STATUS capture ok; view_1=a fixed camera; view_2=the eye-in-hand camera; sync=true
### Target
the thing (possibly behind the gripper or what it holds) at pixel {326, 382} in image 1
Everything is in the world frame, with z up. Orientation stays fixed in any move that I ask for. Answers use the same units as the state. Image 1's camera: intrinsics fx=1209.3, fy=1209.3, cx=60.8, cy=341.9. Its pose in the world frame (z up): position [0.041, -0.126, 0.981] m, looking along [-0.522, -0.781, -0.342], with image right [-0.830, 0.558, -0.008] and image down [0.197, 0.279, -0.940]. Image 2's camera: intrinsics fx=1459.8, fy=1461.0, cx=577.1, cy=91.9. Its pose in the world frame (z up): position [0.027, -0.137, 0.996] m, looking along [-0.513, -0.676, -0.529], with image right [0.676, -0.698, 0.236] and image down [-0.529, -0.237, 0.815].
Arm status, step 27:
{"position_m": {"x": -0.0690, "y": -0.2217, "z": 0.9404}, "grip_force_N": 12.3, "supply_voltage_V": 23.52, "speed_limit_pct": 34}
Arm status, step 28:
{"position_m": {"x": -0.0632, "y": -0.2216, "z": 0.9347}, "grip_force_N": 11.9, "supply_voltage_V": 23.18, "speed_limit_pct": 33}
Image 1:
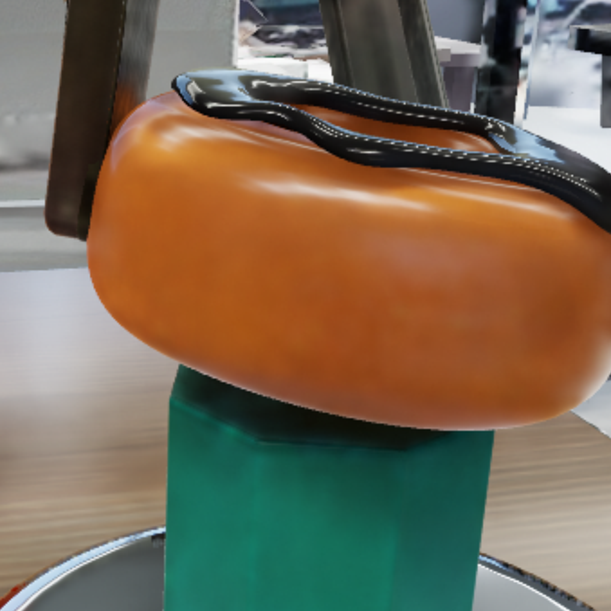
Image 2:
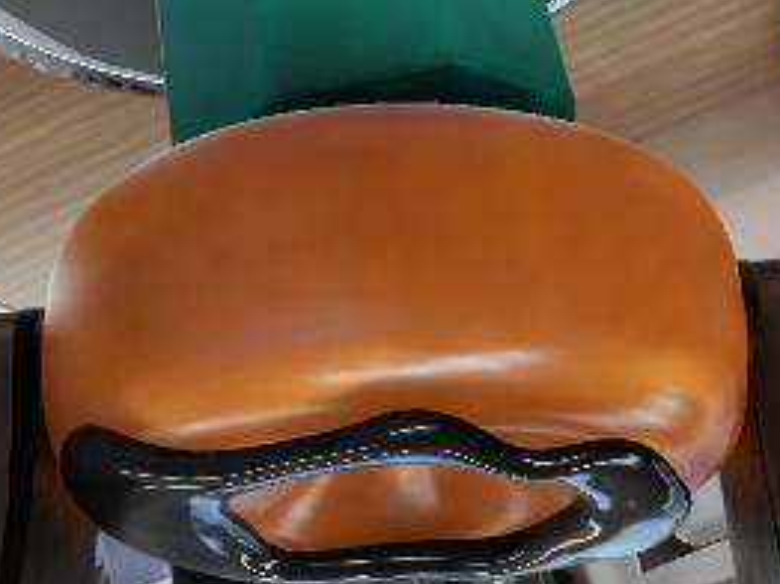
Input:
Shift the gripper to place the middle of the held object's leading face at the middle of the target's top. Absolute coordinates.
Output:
{"x": -0.0629, "y": -0.2216, "z": 0.9293}
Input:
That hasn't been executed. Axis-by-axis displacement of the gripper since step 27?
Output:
{"x": 0.0058, "y": 0.0001, "z": -0.0057}
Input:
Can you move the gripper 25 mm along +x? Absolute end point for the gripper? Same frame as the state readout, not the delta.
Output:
{"x": -0.0382, "y": -0.2216, "z": 0.9347}
